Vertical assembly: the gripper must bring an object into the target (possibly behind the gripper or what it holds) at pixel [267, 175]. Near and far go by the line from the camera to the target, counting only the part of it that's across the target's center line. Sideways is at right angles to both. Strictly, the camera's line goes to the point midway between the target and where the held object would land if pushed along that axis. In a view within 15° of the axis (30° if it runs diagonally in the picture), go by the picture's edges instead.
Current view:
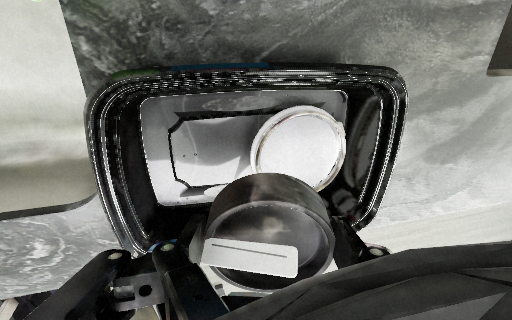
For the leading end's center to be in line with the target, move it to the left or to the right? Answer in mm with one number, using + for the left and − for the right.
-14.2
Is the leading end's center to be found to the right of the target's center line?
No
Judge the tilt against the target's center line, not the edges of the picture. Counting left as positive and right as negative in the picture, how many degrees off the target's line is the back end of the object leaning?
16°
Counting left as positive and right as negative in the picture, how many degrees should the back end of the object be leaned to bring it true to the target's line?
-16°
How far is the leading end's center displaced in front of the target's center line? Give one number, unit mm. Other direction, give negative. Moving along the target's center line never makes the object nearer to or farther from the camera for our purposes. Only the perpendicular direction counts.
-9.7
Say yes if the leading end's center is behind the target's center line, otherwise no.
Yes
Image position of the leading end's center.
x=267, y=220
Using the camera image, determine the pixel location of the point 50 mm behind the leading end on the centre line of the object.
x=269, y=292
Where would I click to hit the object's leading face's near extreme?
x=244, y=175
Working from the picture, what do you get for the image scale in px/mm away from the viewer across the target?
1.1
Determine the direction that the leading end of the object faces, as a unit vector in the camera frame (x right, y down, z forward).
[0.02, -0.50, 0.87]
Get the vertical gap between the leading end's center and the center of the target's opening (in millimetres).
31.6 mm
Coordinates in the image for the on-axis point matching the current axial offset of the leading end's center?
x=282, y=200
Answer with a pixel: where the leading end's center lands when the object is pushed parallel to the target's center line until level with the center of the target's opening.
x=255, y=194
